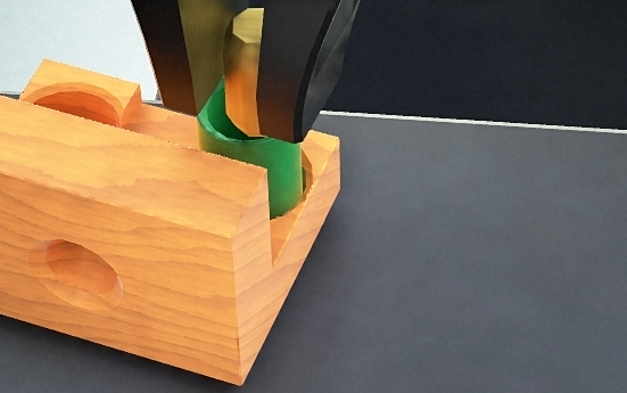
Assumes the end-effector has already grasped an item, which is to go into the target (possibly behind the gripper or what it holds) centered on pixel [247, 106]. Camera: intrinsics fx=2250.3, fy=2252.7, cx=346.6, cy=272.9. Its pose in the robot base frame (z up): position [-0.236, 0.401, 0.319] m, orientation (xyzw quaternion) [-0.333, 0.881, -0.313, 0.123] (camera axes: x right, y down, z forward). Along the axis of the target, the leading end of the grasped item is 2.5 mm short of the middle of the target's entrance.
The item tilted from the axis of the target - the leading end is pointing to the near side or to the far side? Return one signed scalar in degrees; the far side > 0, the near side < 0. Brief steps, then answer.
Leading end at [259, 119]
20 mm back along its center line: [257, 38]
If it were straight, that would be at [255, 35]
The difference has a component of 2.9 px to the near side
At about 4.33 px/mm, that's 2.9 / 4.33 = 0.7 mm
Its upper end leans asin(0.7 / 20) = 2° that way, so its leading end points to the far side
So: 2
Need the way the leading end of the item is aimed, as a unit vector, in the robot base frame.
[0.03, -0.01, -1.00]
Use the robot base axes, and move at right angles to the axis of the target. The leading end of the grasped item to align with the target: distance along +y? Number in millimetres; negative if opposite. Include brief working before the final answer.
Move right ≈ -2.0 mm, along [-0.70, -0.71, 0.00]
Move to the far side ≈ 5.7 mm, along [0.71, -0.70, 0.00]
y: -2.0 × -0.71 + 5.7 × -0.7 = -2.6 mm
So: -2.6
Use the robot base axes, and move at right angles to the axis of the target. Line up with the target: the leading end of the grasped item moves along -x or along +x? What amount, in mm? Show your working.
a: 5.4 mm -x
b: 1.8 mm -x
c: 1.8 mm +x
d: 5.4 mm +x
Move right ≈ -2.0 mm, along [-0.70, -0.71, 0.00]
Move to the far side ≈ 5.7 mm, along [0.71, -0.70, 0.00]
x: -2.0 × -0.7 + 5.7 × 0.71 = 5.4 mm
So: d
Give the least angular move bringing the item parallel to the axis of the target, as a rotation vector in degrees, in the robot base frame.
[1, 2, 0]
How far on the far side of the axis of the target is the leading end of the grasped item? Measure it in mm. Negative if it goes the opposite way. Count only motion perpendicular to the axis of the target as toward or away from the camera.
-5.7
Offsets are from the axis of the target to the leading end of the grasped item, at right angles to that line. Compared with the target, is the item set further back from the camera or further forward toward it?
Further forward
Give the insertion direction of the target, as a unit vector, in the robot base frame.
[0.00, 0.00, -1.00]
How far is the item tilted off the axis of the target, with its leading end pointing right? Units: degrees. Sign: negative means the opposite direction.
-1
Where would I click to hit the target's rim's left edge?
[202, 108]
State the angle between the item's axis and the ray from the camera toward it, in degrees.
41°
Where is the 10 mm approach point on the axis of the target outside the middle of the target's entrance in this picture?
[244, 65]
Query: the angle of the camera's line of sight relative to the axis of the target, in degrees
44°
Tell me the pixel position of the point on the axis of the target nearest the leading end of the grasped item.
[246, 95]
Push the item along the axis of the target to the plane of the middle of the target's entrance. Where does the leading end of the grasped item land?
[260, 129]
